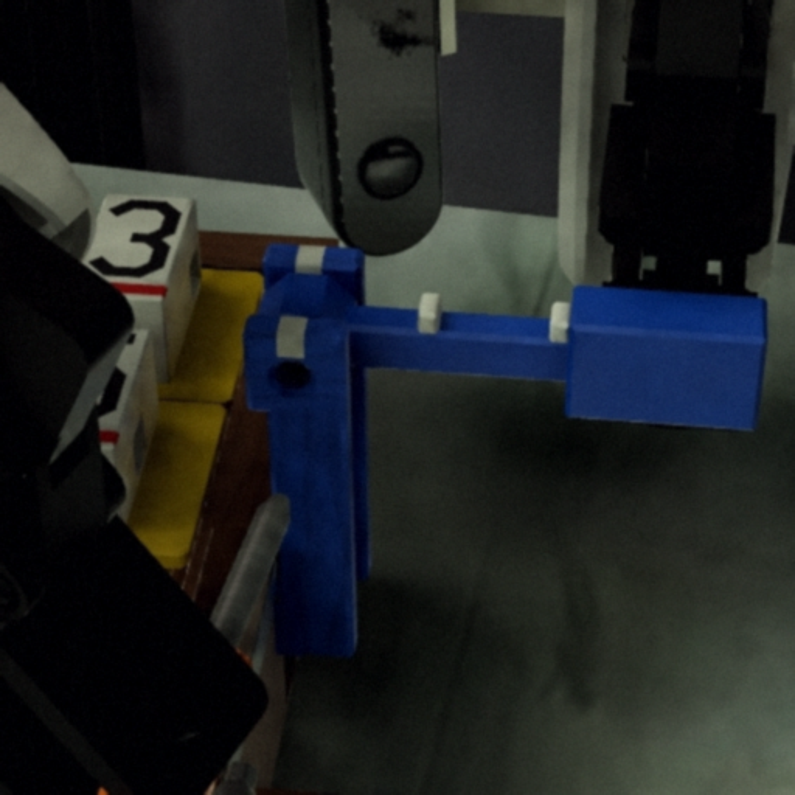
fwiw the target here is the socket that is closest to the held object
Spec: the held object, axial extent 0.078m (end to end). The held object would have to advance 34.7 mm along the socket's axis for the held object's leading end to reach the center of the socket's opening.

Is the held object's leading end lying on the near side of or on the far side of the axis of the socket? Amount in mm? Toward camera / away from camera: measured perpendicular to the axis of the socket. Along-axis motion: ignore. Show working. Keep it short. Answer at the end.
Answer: Leading end at (281, 497), socket at (292, 378)
Gap along the axis ≈ 34.7 mm
Pushed straight in, it lands at (311, 374)
Its miss has a component of 9.0 px to the near side
Scale that way ≈ 4.2 px/mm
Offset = 9.0 / 4.2 = 2.1 mm
=> Near side, 2.1 mm

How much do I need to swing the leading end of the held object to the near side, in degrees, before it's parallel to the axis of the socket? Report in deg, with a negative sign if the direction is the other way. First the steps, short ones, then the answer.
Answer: Leading end at (281, 497)
20 mm back along its center line: (243, 587)
If it were straight, that would be at (262, 576)
The difference has a component of 16.9 px to the far side
At about 4.31 px/mm, that's 16.9 / 4.31 = 3.9 mm
Its rear end leans asin(3.9 / 20) = 11° that way, so its leading end points to the near side
=> -11
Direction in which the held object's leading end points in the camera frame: [0.29, -0.72, 0.63]
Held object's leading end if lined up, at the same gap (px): (260, 502)
